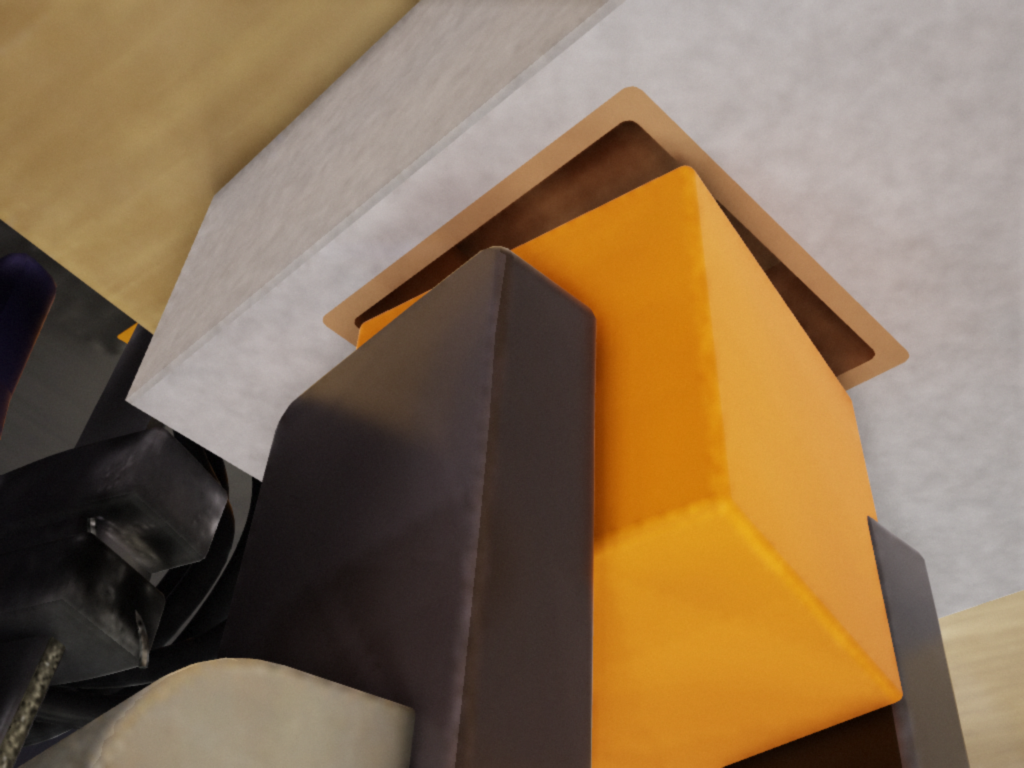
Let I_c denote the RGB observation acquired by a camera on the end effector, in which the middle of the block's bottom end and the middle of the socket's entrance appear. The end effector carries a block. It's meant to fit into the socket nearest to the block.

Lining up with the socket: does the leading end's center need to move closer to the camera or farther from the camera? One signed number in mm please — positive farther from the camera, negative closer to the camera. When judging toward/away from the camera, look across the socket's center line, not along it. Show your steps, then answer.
Leading end at [611, 360], socket at [610, 338]
Gap along the axis ≈ 2.0 mm
Pushed straight in, it lands at [612, 341]
Its miss has a component of 2.4 px farther from the camera
Scale that way ≈ 9.55 px/mm
Offset = 2.4 / 9.55 = 0.3 mm
Answer: -0.3

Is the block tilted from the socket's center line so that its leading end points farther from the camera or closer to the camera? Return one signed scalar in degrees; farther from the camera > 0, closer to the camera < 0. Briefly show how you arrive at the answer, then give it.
If it were straight, the block would be seen about 47° from end-on
It's seen about 47° from end-on
Its back end leans 47 - 47 = 0°
Answer: 0

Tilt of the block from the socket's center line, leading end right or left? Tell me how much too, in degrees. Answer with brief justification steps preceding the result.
Leading end at [611, 360]
20 mm back along its center line: [617, 600]
If it were straight, that would be at [596, 600]
The difference has a component of 20.9 px right
At about 16.58 px/mm, that's 20.9 / 16.58 = 1.3 mm
Its back end leans asin(1.3 / 20) = 4° that way, so its leading end points left
Answer: 4° left

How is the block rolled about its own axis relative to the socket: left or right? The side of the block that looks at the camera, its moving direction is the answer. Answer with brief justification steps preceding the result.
Across its leading end, its midline runs from [464, 422] to [779, 289]
Matched to the socket, that would run from [486, 439] to [759, 267]
So it's rolled about 11° right
Answer: Right

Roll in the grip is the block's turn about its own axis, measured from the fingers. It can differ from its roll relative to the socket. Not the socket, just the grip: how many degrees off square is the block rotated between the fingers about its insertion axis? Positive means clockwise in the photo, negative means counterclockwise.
13°

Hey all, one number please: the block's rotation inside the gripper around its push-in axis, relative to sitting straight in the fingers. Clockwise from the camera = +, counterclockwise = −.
13°

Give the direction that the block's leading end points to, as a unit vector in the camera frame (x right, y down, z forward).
[0.04, -0.74, 0.67]

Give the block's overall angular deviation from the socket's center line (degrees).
4
